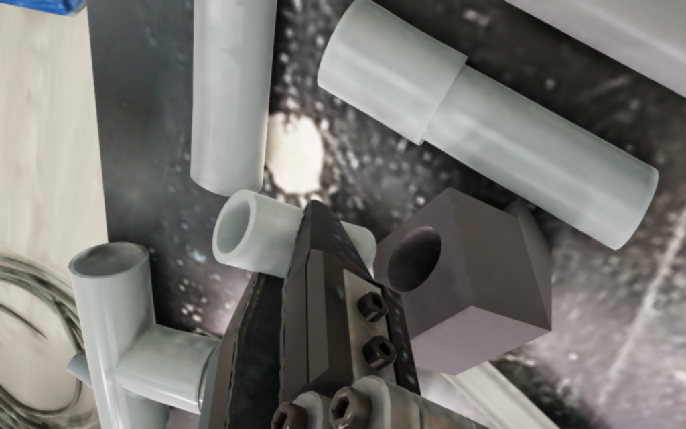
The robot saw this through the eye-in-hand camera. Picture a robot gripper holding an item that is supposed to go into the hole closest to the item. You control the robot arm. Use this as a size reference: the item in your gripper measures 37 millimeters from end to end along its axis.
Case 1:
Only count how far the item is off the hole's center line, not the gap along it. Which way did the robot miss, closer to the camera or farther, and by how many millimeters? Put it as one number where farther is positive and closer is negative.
+2 mm

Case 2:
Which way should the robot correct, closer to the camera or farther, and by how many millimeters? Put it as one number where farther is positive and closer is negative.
-2 mm

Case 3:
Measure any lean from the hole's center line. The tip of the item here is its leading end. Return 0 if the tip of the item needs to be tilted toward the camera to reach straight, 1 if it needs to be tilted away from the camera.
0

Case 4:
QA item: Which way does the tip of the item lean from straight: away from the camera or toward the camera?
The tip leans 11.9° away from the camera.

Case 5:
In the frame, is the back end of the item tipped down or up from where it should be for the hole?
down

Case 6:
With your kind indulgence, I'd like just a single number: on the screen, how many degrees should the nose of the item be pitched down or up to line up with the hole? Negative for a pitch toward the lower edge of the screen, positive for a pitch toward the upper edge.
-1.6°

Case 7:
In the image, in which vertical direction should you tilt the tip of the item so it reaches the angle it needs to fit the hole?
Down

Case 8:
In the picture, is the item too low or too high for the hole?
It's too low in the picture.

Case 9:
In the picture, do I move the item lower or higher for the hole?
Move it higher in the picture.
